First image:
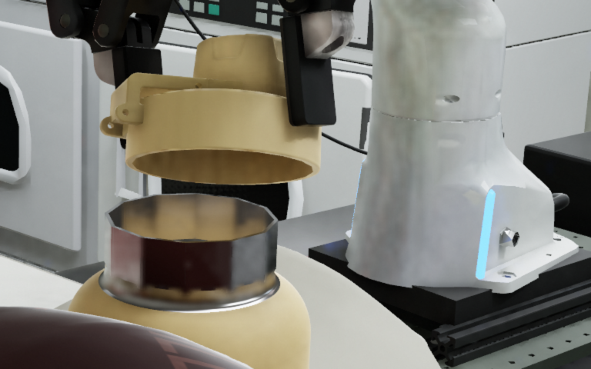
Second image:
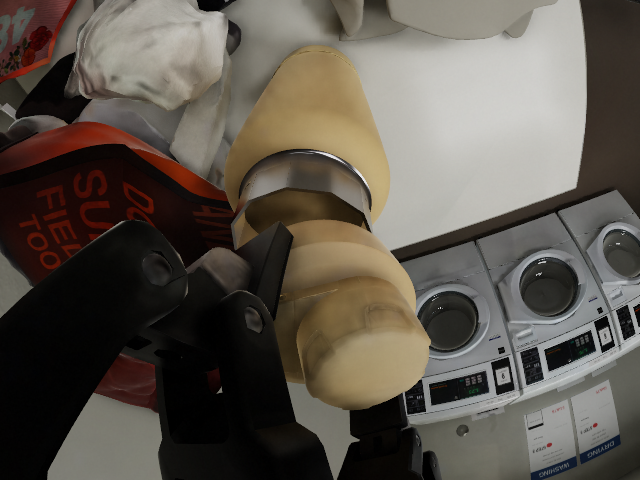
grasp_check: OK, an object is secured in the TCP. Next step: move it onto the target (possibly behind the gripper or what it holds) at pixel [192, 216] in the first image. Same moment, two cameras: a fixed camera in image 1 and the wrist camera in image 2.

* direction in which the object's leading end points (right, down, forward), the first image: [-0.03, 0.98, -0.18]

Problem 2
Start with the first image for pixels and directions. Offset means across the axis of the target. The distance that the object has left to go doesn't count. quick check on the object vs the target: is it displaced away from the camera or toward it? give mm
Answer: toward the camera, 6.2 mm

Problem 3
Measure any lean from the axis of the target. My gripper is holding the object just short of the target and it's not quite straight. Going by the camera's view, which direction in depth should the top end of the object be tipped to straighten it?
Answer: Toward the camera

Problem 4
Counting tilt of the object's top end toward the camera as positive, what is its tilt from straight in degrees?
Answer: -26°
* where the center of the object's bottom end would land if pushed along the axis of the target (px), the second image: (319, 258)
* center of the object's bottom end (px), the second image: (318, 296)
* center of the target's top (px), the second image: (301, 244)
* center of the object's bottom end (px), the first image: (223, 167)
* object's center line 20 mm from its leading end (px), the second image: (326, 328)
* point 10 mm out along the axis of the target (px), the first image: (192, 190)
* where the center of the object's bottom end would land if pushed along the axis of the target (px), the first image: (221, 222)

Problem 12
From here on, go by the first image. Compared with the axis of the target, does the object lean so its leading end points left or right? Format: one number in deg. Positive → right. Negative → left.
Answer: -1

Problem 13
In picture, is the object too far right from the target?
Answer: Yes
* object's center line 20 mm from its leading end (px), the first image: (225, 113)

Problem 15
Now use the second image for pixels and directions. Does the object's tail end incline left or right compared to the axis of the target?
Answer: right

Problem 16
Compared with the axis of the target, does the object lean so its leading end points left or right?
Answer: left
